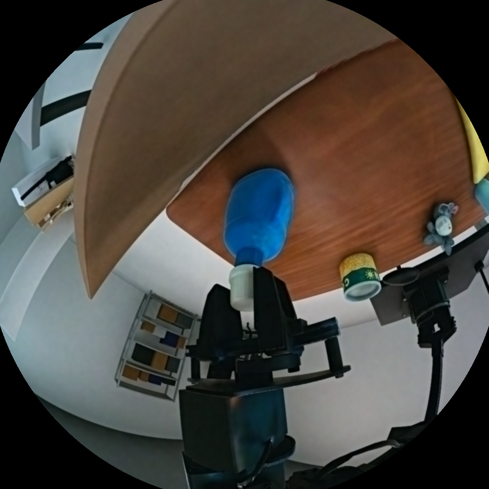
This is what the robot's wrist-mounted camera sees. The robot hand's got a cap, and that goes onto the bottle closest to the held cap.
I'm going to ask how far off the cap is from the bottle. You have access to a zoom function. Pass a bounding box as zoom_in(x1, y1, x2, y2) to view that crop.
zoom_in(190, 230, 290, 330)
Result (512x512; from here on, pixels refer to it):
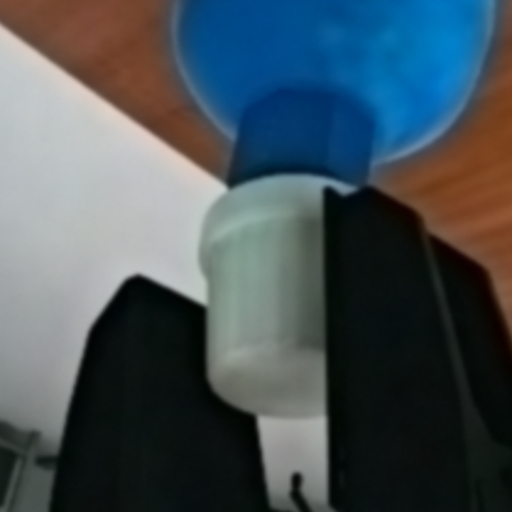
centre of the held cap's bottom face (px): (296, 232)
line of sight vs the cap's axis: 53 degrees
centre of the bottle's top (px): (296, 204)
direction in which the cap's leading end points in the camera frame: [0.03, -0.68, 0.73]
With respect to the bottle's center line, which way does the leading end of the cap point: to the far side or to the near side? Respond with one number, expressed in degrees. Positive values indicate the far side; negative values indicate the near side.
6
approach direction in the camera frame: [0.16, -0.74, 0.65]
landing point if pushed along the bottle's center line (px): (300, 206)
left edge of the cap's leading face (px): (200, 223)
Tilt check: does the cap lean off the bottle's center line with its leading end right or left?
left
